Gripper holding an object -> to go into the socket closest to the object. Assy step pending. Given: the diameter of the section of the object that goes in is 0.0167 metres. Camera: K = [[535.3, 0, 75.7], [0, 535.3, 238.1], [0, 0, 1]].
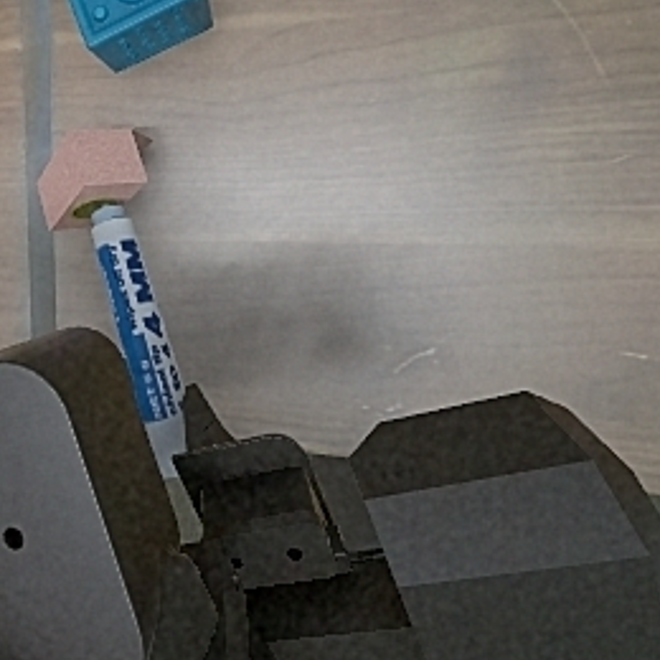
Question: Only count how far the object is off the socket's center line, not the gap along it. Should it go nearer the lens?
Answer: No
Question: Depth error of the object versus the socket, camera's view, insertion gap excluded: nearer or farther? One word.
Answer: nearer
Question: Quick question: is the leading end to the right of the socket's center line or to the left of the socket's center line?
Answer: Right
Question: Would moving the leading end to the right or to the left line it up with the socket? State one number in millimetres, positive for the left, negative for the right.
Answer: +5
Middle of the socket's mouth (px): (93, 209)
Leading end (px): (105, 204)
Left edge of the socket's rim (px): (73, 215)
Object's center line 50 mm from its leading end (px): (139, 323)
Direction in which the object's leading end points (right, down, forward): [-0.25, -0.92, 0.31]
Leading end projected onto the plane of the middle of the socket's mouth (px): (102, 194)
